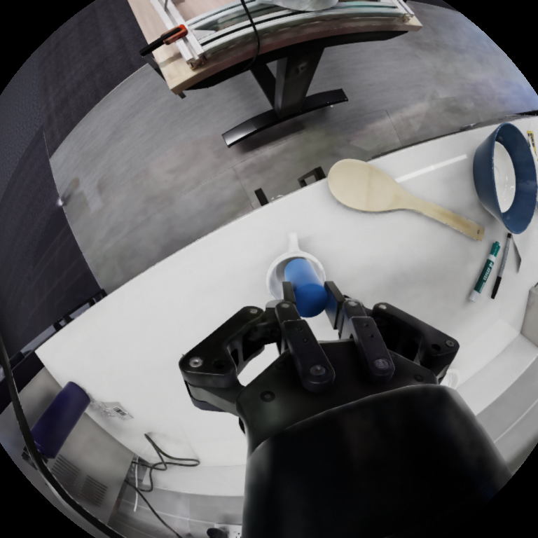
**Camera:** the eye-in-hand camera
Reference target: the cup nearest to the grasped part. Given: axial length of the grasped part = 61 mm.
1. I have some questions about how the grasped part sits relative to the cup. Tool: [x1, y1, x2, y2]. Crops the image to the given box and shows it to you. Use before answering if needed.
[230, 210, 380, 360]
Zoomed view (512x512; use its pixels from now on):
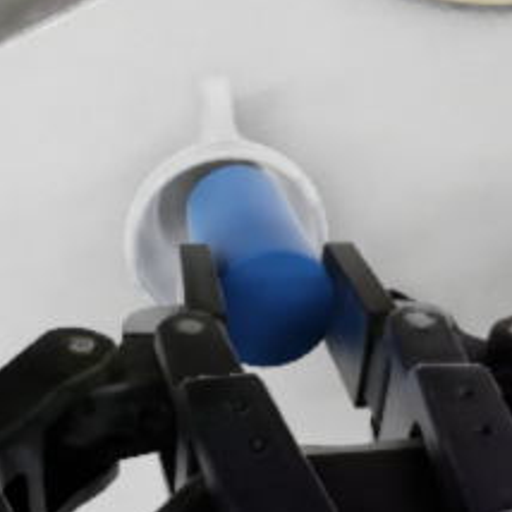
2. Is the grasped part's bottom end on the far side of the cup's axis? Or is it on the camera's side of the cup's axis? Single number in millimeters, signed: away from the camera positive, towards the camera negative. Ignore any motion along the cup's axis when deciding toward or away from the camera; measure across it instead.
-12
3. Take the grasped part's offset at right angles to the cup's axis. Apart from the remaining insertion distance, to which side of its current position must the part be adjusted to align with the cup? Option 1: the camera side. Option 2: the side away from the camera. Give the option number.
2
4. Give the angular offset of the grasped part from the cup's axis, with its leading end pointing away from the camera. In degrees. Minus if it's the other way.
-1
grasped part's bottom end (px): (236, 213)
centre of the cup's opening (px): (229, 249)
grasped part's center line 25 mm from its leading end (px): (248, 247)
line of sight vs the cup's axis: 23°
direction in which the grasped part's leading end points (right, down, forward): [-0.01, -0.34, 0.94]
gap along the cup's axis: 5 mm
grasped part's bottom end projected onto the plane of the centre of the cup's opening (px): (234, 207)
